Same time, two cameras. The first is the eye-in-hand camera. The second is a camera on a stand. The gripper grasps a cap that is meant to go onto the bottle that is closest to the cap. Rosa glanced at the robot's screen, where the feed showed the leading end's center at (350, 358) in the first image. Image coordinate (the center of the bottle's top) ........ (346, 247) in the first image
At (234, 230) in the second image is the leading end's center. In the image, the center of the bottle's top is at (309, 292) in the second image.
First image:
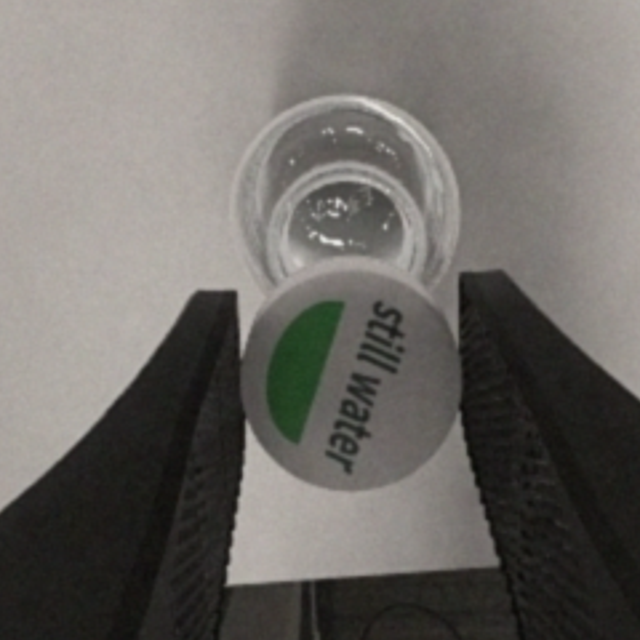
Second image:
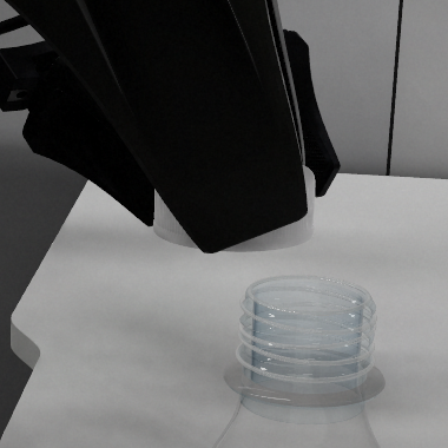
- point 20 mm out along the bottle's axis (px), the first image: (347, 264)
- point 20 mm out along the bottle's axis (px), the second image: (315, 193)
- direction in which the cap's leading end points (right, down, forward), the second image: [-0.03, 0.97, 0.26]
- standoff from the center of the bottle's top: 11.6 mm
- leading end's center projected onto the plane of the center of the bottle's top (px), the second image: (231, 287)
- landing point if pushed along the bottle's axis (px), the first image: (349, 340)
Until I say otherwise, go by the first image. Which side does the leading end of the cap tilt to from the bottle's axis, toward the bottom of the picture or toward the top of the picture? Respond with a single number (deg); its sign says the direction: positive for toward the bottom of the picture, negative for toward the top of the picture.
-1.3
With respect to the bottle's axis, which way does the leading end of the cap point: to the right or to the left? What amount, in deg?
right, 0.2°
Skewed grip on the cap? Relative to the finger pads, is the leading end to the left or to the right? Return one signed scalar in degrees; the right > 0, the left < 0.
0.3
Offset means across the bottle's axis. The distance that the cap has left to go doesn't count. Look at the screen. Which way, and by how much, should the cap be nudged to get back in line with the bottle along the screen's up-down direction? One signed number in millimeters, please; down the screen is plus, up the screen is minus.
-15.4 mm
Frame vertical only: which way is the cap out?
Toward the bottom
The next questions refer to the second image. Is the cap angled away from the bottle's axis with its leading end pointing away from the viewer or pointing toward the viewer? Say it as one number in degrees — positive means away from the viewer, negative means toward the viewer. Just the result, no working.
-0.3
